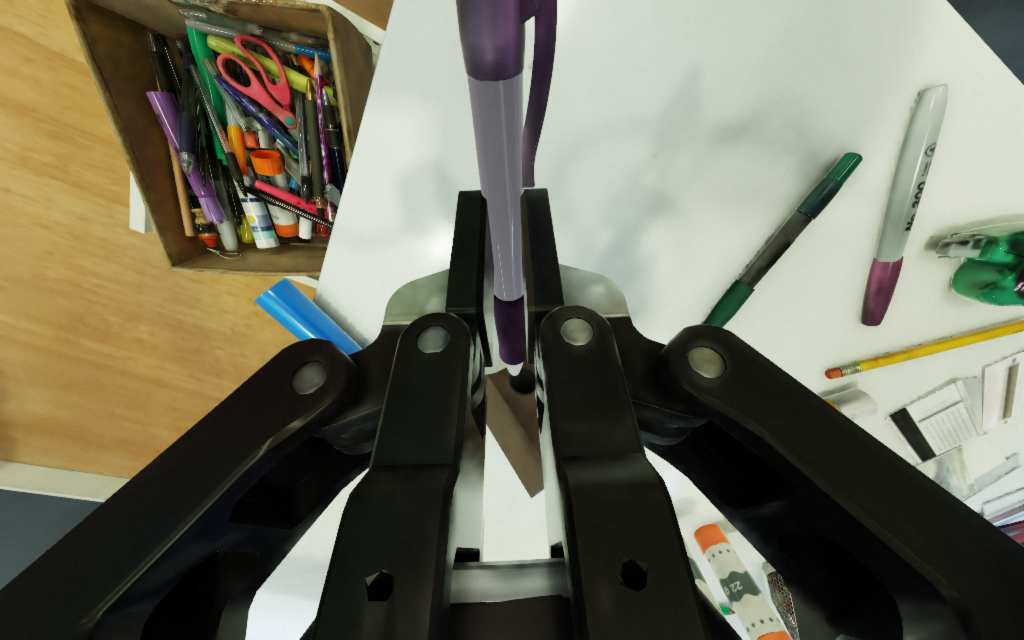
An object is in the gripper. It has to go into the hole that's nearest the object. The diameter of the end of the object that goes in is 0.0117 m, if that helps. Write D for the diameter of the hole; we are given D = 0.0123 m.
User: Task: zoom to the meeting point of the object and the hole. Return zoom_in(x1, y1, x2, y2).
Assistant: zoom_in(470, 300, 580, 410)
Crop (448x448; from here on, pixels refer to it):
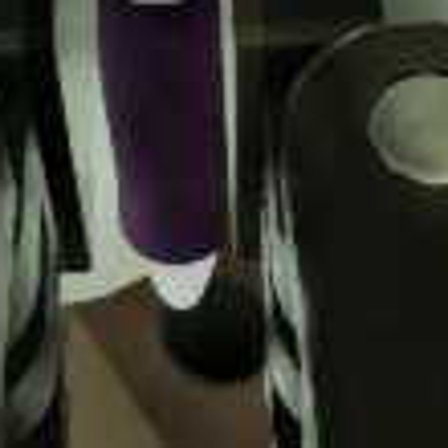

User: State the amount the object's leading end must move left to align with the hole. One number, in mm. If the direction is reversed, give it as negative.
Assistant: -5

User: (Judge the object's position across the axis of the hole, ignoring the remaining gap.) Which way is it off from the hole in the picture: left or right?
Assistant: Left

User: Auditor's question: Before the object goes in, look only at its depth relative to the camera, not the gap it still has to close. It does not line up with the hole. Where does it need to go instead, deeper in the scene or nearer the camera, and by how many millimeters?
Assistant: Nearer the camera, 2 mm

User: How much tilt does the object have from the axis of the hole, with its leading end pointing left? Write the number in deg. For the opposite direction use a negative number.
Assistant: -9

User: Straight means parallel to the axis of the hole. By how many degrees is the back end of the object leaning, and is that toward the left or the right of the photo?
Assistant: 9°, toward the left.

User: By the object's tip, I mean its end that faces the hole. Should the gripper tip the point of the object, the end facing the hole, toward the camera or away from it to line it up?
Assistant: Toward the camera

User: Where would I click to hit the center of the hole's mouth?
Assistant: (220, 331)

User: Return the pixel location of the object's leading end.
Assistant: (181, 292)

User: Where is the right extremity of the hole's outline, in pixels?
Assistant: (274, 347)

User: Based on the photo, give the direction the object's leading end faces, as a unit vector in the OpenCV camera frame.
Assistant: [0.04, 0.62, 0.79]

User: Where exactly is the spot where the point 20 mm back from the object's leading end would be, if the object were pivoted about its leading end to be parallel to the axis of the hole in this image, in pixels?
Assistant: (208, 188)

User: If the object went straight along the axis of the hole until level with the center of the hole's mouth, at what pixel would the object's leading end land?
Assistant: (178, 305)
